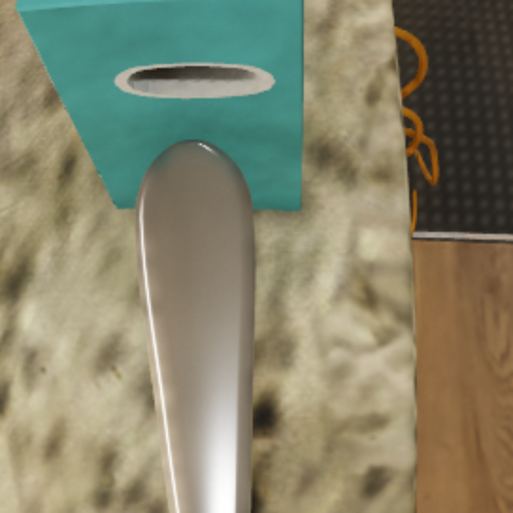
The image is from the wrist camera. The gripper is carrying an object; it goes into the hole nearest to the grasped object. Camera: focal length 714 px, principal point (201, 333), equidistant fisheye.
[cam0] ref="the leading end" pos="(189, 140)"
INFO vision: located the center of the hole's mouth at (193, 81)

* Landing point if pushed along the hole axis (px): (192, 111)
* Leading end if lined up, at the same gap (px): (190, 111)
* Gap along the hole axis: 5.8 mm

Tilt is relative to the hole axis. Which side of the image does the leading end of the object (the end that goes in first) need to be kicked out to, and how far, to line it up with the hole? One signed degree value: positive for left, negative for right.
-7.3°

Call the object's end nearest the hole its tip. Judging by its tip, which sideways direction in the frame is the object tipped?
Left

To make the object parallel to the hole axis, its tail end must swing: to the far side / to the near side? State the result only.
Near side

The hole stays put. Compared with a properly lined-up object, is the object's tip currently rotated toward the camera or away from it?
The tip is rotated 9.3° toward the camera.

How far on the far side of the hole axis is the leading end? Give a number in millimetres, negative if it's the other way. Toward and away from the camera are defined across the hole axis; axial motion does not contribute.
8.7
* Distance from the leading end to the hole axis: 8.7 mm
